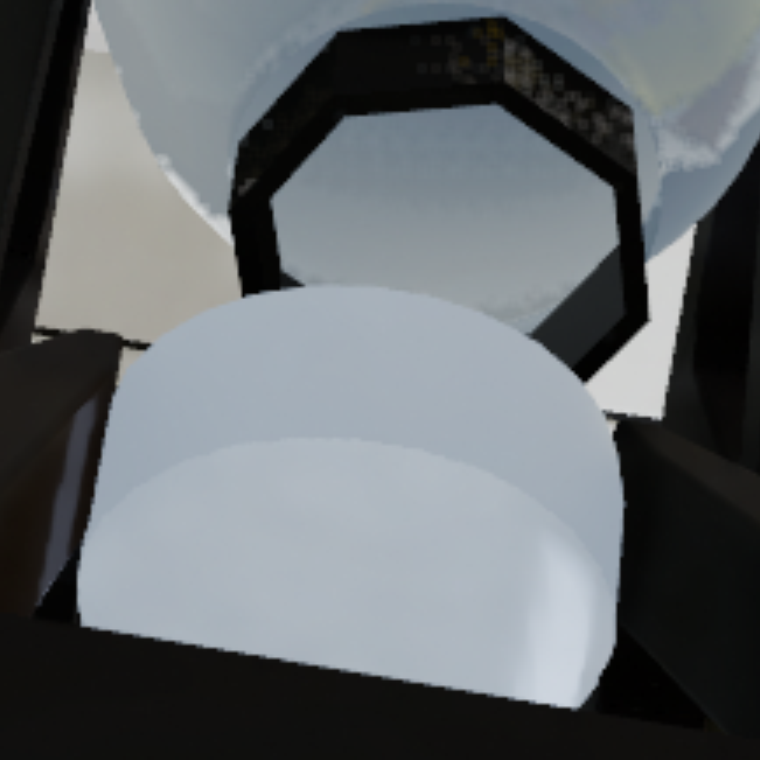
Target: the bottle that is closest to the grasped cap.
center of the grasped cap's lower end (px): (359, 465)
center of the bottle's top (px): (438, 267)
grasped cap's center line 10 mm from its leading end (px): (345, 604)
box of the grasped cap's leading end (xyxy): [100, 284, 620, 626]
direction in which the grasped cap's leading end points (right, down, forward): [0.09, -0.68, 0.73]
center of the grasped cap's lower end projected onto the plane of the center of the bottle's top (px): (364, 404)
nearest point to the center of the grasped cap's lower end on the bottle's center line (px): (435, 326)
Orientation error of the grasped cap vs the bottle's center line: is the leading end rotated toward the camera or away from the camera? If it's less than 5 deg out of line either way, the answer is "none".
toward
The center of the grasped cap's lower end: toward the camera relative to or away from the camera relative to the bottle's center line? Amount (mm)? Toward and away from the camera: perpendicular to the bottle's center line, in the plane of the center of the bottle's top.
away, 10 mm
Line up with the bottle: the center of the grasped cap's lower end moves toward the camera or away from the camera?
toward
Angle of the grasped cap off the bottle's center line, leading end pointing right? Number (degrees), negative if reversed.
0
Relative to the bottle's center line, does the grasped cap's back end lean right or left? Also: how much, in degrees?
0 deg
